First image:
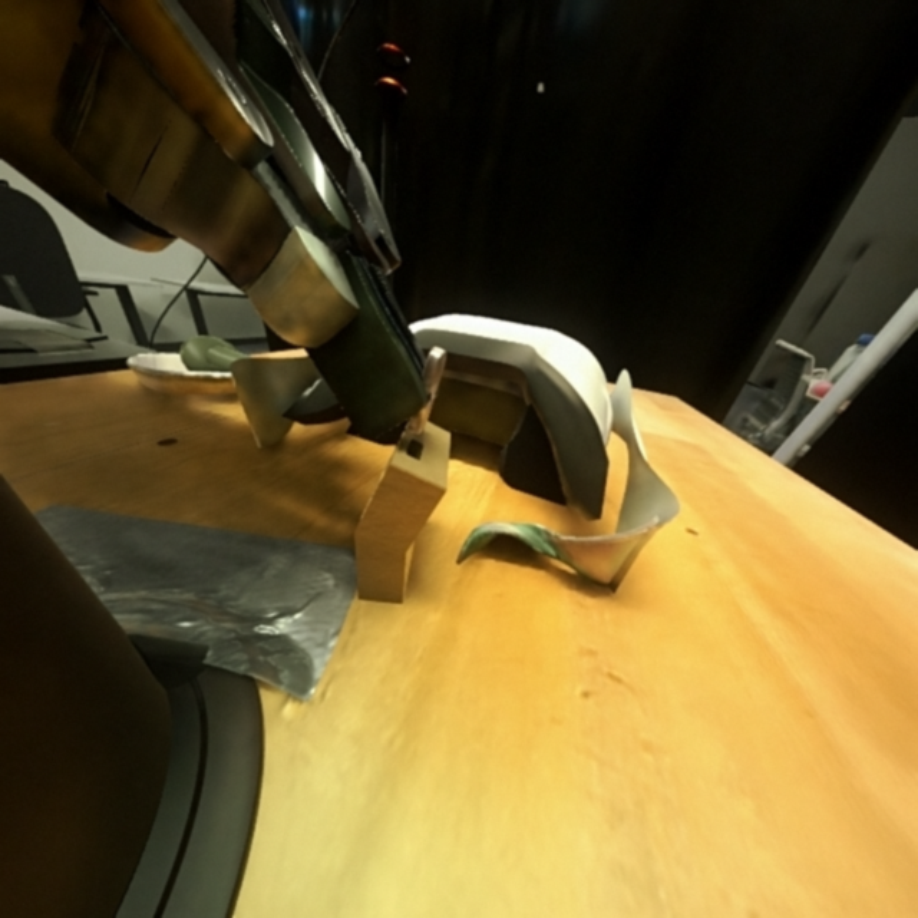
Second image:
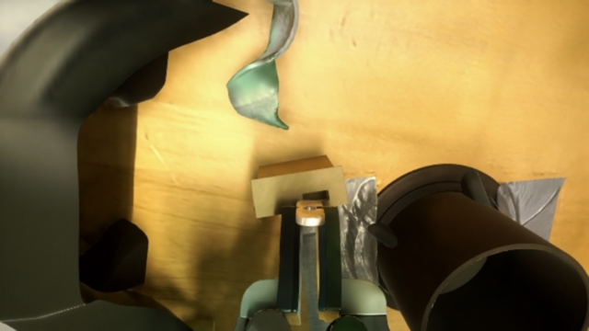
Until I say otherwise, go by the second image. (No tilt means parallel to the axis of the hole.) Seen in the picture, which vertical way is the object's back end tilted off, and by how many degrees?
Down, 11°

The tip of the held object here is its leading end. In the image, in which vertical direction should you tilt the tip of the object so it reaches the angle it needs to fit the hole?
Down

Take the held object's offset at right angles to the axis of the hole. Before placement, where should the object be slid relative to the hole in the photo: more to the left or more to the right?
It should be slid more to the right.

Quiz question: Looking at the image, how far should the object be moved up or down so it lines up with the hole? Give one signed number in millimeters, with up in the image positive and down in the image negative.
+2.6 mm

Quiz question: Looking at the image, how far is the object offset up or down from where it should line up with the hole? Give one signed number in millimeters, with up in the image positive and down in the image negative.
-2.6 mm

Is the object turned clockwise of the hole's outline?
Yes.

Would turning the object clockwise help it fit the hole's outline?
No.
